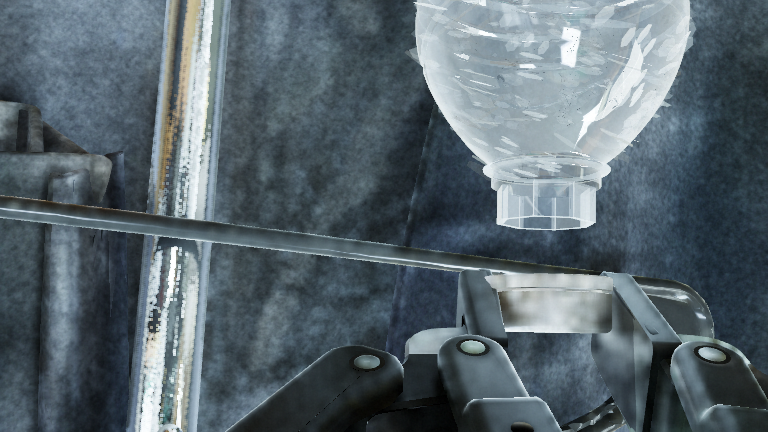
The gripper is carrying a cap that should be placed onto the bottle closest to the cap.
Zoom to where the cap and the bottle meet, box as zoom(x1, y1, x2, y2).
zoom(400, 190, 590, 380)
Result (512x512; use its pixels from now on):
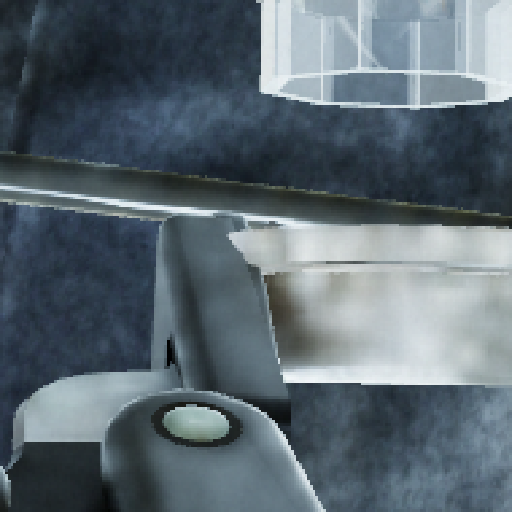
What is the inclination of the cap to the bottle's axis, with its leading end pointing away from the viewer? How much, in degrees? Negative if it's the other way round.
0
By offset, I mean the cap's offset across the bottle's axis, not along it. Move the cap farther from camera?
Yes
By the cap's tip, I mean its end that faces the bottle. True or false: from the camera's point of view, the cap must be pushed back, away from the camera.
True
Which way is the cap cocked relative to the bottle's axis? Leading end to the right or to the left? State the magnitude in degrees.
Left, 1 degree
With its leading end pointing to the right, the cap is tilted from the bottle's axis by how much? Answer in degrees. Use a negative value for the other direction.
-1
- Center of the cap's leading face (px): [394, 237]
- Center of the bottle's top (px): [390, 89]
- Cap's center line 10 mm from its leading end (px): [396, 359]
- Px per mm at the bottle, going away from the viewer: 1.7
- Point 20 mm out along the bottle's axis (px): [388, 319]
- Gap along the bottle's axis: 13 mm
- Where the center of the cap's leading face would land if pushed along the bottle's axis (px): [396, 77]
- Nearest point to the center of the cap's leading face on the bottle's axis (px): [389, 243]
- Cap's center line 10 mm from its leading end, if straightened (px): [393, 359]
